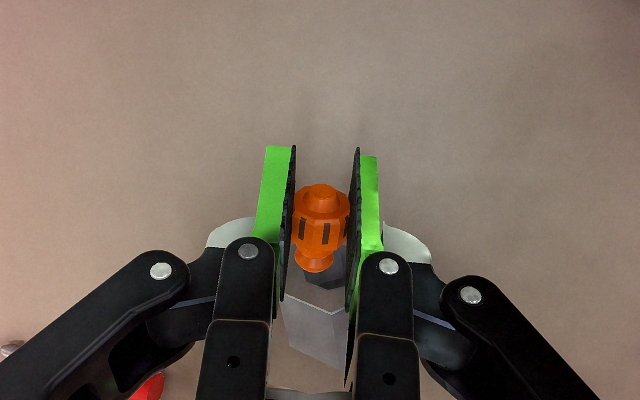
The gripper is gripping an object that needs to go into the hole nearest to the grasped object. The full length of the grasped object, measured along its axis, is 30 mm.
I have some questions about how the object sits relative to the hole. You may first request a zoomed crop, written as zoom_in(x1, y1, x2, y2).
zoom_in(200, 140, 410, 350)
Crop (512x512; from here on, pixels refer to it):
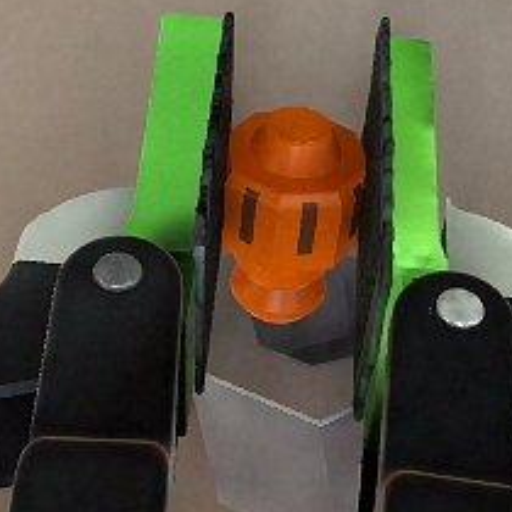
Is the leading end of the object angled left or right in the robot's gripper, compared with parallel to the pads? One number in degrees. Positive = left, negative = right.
1
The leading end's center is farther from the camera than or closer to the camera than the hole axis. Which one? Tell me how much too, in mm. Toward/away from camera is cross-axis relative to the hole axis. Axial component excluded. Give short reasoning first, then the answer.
Leading end at [276, 299], hole at [326, 306]
Gap along the axis ≈ 9.7 mm
Pushed straight in, it lands at [284, 349]
Its miss has a component of 35.8 px closer to the camera
Scale that way ≈ 4.77 px/mm
Offset = 35.8 / 4.77 = 7.5 mm
Answer: closer, 7.5 mm
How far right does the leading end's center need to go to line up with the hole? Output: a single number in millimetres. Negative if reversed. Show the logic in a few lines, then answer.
Leading end at [276, 299], hole at [326, 306]
Gap along the axis ≈ 9.7 mm
Pushed straight in, it lands at [284, 349]
Its miss has a component of 47.9 px left
Scale that way ≈ 6.87 px/mm
Offset = 47.9 / 6.87 = 7.0 mm
Answer: 7.0
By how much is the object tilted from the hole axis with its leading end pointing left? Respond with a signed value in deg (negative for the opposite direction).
12
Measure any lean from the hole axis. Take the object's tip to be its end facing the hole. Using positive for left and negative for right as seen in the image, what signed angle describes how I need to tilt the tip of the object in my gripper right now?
-12°
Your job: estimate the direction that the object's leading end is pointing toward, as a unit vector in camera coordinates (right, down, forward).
[-0.10, 0.80, 0.59]
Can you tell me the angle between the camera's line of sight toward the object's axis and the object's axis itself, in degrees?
47°
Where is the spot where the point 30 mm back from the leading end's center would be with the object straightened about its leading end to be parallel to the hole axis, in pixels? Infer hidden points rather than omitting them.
[245, 121]
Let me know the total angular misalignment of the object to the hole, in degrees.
13°
